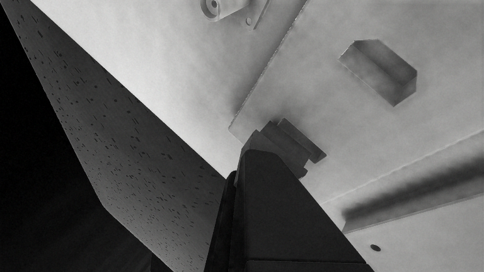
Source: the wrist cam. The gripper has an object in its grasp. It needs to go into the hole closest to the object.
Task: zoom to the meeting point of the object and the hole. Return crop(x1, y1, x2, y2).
crop(210, 70, 330, 190)
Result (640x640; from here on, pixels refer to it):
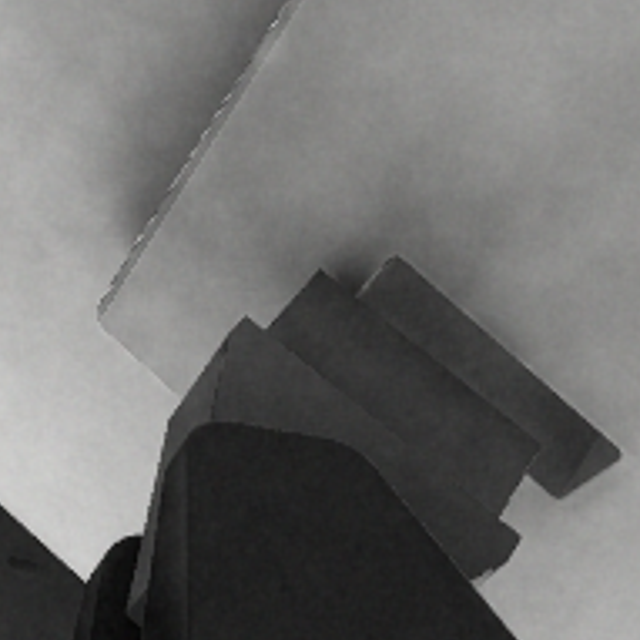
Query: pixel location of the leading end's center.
(405, 384)
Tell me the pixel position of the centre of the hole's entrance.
(476, 380)
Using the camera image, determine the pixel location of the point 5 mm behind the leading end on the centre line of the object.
(374, 426)
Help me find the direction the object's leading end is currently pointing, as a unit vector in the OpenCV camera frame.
[0.51, -0.53, 0.68]
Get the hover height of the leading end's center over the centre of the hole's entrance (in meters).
0.0018
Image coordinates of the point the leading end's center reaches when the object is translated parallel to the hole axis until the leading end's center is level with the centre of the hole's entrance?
(417, 368)
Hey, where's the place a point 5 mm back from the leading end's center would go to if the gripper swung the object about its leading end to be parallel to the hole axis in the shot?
(369, 428)
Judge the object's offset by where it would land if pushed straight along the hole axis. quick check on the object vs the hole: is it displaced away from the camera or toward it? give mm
away from the camera, 2.6 mm
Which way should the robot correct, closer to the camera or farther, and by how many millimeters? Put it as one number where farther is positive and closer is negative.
-2.6 mm
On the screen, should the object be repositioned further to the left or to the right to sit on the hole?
It should be repositioned further to the right.
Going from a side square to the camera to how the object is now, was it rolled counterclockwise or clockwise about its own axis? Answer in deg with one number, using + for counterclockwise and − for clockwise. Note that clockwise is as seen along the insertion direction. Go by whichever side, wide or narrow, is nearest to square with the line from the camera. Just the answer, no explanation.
-4
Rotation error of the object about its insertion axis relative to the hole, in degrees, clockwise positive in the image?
-3
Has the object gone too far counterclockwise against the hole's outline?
Yes
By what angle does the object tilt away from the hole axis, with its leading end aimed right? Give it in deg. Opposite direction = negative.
-2
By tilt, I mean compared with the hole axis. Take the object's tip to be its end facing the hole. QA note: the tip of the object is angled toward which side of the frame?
Left
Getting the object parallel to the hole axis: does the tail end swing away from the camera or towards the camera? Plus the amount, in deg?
6° away
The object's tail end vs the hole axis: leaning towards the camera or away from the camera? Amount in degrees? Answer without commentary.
6° towards
